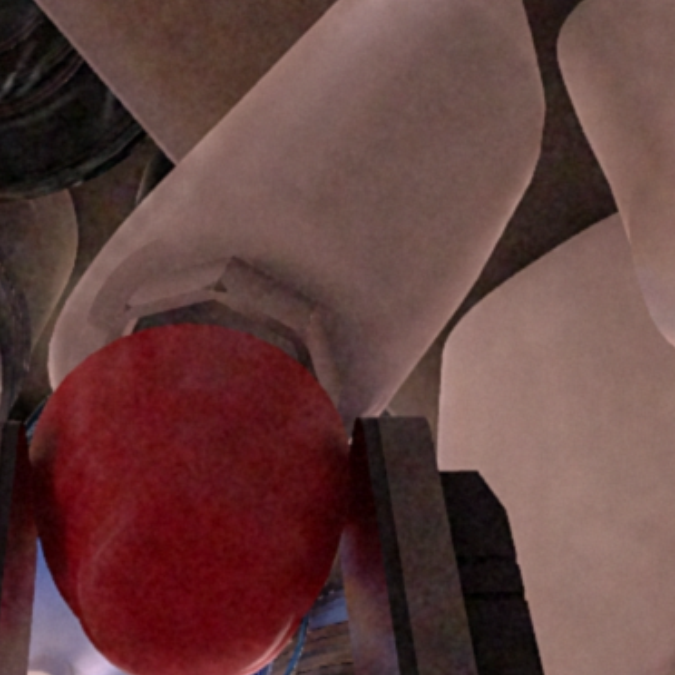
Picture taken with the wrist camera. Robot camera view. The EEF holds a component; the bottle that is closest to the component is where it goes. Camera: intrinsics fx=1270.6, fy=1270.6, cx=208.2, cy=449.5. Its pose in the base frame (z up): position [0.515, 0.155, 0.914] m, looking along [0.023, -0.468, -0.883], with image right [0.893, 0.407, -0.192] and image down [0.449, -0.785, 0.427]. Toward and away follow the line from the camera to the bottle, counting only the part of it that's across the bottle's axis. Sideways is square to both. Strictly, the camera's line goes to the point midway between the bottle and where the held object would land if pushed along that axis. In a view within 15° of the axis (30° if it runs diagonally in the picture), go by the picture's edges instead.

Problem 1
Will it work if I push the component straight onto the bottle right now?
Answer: Not yet. Tilt the component's rear end 9 degrees to the left and 9 degrees away from the viewer, pivoting on its leading end. Move the component 2 mm to the left and 4 mm toward the viewer. Then slide it straight on.
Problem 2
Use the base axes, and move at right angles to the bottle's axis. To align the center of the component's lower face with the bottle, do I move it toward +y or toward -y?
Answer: +y
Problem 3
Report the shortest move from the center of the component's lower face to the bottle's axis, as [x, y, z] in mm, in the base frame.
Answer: [-2.1, 4.3, 0.0]
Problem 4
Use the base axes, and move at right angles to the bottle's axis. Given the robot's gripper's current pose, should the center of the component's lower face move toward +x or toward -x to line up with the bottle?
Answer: -x
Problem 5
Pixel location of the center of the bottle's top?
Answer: [203, 406]
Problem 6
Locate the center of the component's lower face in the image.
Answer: [190, 477]
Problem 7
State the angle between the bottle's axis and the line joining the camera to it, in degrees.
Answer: 26
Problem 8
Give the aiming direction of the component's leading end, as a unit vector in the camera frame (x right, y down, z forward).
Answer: [-0.01, -0.36, 0.93]
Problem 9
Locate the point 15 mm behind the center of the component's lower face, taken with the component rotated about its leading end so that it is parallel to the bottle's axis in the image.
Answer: [158, 546]
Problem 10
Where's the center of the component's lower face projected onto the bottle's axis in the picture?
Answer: [188, 437]
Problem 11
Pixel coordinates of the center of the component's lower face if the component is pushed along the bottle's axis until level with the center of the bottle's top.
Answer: [204, 445]
